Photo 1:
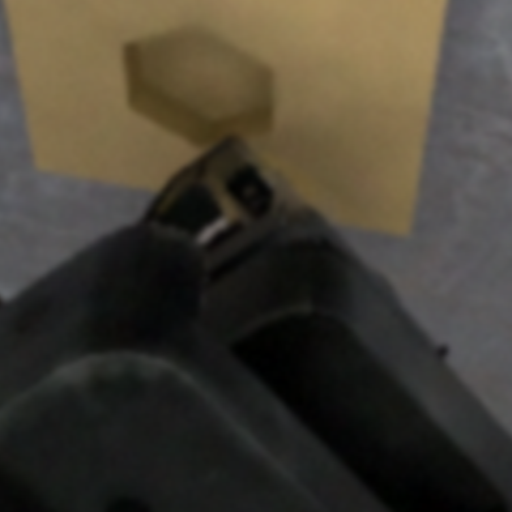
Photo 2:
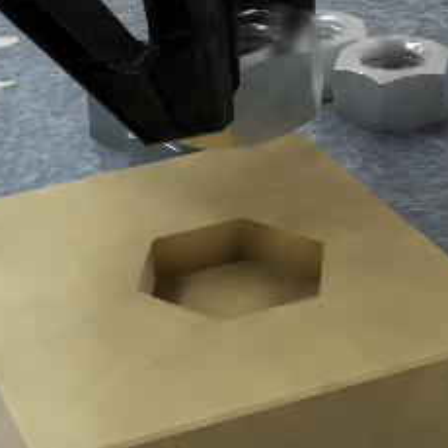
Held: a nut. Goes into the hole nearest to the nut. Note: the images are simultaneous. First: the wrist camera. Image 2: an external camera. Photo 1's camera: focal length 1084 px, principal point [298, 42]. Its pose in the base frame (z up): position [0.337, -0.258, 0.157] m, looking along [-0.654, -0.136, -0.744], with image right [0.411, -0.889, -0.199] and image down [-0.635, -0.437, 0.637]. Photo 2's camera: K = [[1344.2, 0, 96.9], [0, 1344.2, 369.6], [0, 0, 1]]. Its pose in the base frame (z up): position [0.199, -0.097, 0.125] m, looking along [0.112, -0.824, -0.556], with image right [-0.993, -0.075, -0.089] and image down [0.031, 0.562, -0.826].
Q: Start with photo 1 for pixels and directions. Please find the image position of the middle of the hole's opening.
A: [198, 89]

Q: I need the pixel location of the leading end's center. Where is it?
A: [264, 210]

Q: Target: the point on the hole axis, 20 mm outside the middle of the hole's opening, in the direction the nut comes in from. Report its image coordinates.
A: [165, 172]

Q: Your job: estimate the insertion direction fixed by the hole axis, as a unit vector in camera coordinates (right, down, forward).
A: [0.20, -0.64, 0.74]

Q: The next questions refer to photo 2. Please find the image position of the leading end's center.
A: [244, 113]

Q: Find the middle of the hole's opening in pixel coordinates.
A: [231, 266]

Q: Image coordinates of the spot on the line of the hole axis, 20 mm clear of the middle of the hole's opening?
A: [227, 142]

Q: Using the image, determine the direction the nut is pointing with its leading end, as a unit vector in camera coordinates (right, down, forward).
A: [0.22, 0.79, 0.57]

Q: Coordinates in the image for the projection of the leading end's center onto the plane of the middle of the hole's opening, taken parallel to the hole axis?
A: [247, 209]

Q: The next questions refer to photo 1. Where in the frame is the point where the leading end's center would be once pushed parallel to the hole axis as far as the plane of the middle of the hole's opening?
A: [285, 141]

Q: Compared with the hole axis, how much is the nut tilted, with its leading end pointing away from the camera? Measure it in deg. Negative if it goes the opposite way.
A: 8

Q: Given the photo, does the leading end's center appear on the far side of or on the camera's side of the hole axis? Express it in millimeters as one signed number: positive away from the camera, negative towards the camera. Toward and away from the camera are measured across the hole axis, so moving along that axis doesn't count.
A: 5.5

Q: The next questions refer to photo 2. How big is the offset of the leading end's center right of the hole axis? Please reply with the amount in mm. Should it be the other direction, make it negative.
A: 2.6

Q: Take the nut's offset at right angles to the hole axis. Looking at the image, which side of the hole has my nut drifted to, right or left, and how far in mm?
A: Right, 2.6 mm
